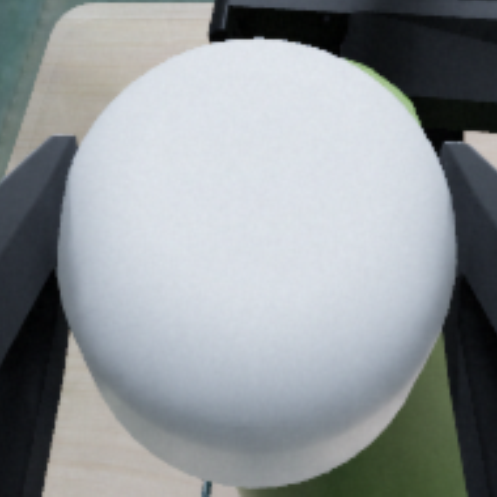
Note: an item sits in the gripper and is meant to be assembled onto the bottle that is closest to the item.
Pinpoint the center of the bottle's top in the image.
(299, 162)
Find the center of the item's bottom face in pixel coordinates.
(254, 283)
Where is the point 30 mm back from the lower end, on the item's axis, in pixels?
(261, 187)
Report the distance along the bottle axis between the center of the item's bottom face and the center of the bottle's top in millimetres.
8.6 mm
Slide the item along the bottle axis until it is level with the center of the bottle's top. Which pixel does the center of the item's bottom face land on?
(265, 310)
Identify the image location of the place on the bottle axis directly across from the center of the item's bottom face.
(290, 131)
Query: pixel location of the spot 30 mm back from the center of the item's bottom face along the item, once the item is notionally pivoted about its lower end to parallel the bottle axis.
(203, 164)
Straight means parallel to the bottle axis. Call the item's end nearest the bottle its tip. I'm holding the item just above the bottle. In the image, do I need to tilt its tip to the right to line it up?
Yes
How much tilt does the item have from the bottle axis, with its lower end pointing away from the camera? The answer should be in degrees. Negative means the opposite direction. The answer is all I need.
8.2
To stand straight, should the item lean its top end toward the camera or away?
away
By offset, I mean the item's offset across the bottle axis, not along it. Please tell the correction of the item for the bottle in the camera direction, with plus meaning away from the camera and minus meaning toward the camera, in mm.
+18.0 mm
